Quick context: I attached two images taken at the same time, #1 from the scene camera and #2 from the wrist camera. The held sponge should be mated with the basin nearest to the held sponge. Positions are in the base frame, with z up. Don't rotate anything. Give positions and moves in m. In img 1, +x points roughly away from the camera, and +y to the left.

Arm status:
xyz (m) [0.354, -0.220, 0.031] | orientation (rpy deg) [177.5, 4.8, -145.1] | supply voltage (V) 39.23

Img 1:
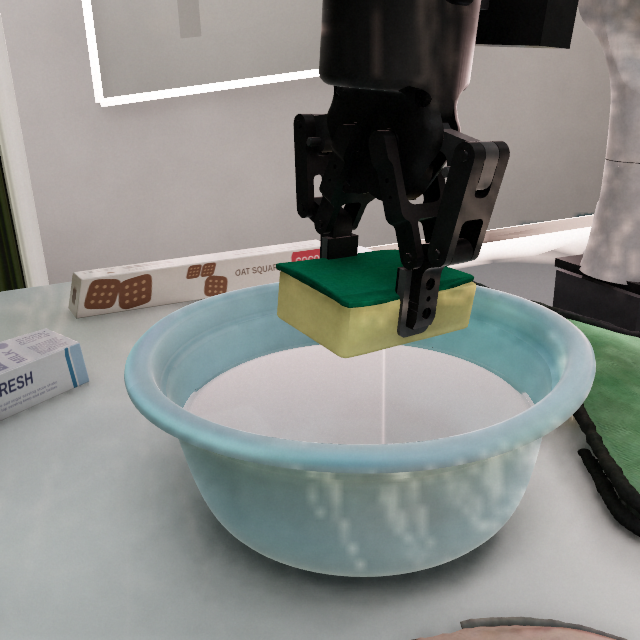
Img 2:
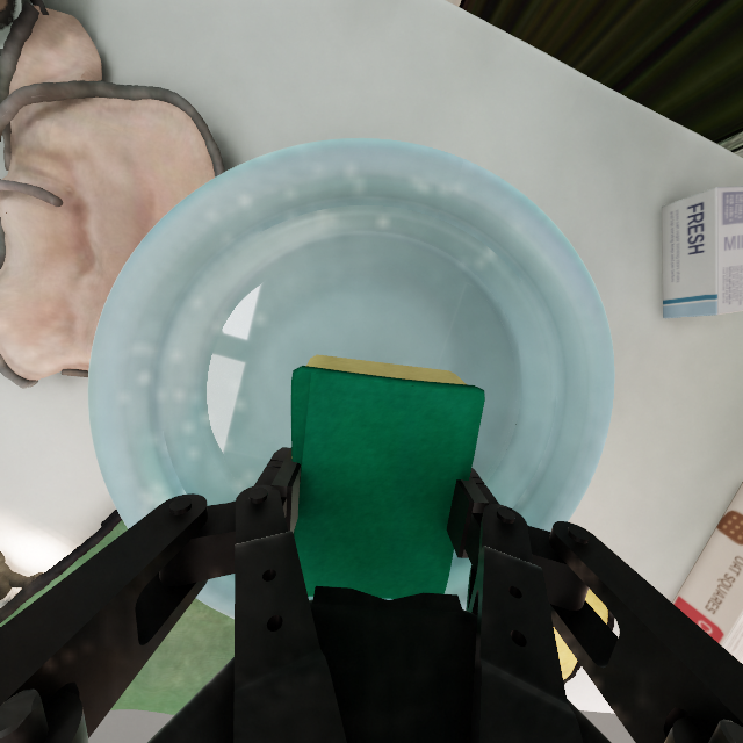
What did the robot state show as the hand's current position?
[0.354, -0.220, 0.031]

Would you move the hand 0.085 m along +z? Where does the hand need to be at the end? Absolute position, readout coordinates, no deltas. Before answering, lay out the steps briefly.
Now at [0.354, -0.220, 0.031]
Move by [0.000, 0.000, 0.085]
x: 0.354 + 0.000 = 0.354
y: -0.220 + 0.000 = -0.220
z: 0.031 + 0.085 = 0.116
Final answer: [0.354, -0.220, 0.116]
